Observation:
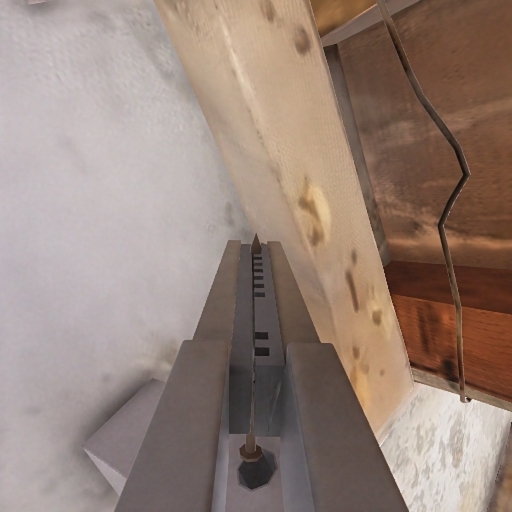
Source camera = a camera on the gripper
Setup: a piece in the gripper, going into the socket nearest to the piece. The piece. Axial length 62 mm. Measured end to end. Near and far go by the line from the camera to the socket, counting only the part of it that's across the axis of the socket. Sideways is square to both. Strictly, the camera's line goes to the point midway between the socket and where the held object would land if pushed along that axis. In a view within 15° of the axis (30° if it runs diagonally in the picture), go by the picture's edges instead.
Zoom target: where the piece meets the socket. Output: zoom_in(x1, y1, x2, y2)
zoom_in(130, 340, 290, 500)
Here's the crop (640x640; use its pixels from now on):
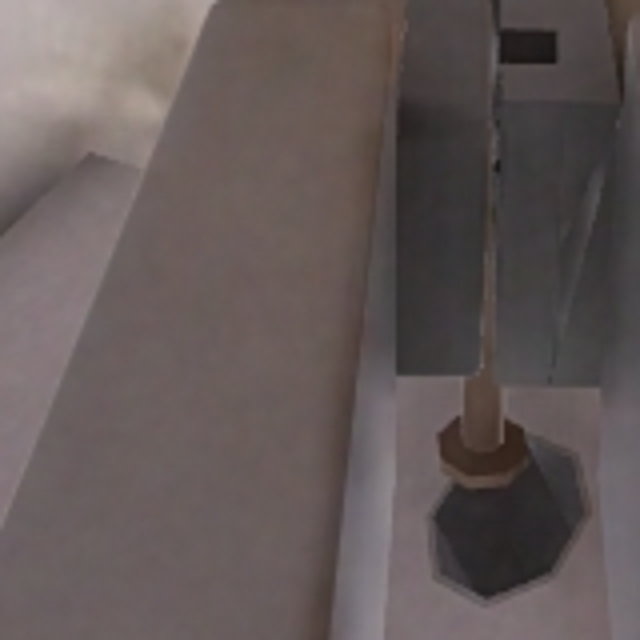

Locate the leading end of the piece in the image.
[482, 454]

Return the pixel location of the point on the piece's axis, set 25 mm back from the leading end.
[490, 120]

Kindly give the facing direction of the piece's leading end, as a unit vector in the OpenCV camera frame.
[-0.03, 0.99, 0.17]

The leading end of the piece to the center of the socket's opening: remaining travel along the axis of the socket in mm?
6.1 mm

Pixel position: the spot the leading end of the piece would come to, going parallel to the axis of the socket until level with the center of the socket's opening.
[512, 513]

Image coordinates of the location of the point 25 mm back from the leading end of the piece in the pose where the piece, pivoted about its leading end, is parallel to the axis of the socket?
[342, 187]

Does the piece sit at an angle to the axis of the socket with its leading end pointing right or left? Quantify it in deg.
Left, 25°

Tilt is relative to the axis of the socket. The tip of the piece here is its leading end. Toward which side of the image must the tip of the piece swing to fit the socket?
Right
